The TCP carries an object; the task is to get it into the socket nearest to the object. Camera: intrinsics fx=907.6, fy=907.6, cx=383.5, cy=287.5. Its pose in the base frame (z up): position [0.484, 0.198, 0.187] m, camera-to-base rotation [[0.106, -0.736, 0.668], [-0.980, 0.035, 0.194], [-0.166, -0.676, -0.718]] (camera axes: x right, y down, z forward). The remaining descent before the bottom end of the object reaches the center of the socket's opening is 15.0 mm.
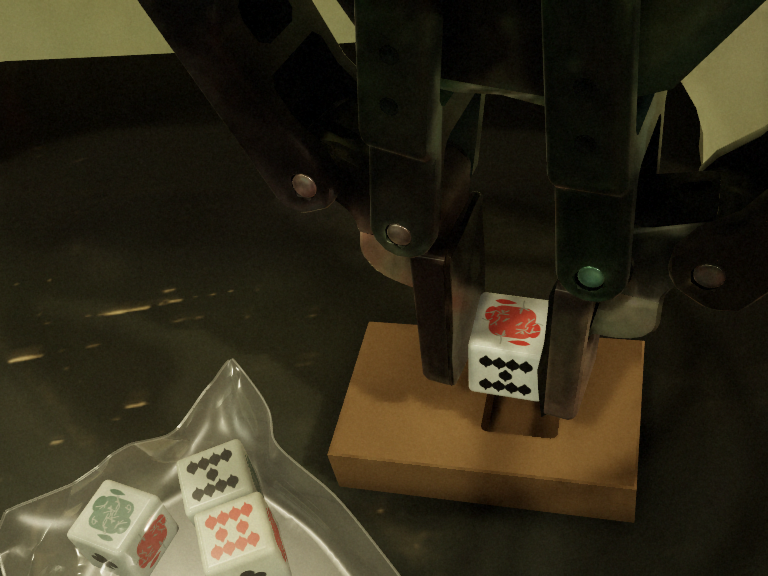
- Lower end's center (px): [510, 369]
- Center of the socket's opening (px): [523, 403]
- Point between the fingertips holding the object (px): [509, 365]
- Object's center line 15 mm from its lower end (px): [511, 324]
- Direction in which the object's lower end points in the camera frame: [0.09, 0.69, 0.72]
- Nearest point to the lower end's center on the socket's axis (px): [519, 363]
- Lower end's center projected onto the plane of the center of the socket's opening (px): [514, 409]
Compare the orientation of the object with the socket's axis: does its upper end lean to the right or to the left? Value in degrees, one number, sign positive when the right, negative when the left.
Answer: 4.5
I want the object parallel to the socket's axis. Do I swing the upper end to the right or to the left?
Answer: Left
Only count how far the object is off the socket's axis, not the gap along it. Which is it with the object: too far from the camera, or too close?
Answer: Too close to the camera, 2 mm.
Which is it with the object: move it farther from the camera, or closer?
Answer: Move it farther from the camera, 2 mm.
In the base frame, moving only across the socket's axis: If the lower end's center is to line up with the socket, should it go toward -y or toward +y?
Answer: -y
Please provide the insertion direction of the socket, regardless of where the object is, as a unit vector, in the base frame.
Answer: [0.00, 0.00, -1.00]
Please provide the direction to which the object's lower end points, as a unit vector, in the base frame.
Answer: [-0.02, 0.08, -1.00]
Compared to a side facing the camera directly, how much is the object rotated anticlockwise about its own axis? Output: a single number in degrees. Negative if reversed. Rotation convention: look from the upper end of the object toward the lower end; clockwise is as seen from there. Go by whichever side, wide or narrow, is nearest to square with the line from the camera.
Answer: -8.1
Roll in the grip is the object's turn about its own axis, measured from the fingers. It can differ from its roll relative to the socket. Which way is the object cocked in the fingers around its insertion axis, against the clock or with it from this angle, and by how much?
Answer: Against the clock, 9.7°
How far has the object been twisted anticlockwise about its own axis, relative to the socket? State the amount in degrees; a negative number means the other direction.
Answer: -1.1
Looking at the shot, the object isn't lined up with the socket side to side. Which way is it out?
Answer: Left
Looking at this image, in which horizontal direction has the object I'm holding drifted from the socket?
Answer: To the left.
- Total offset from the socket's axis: 3 mm
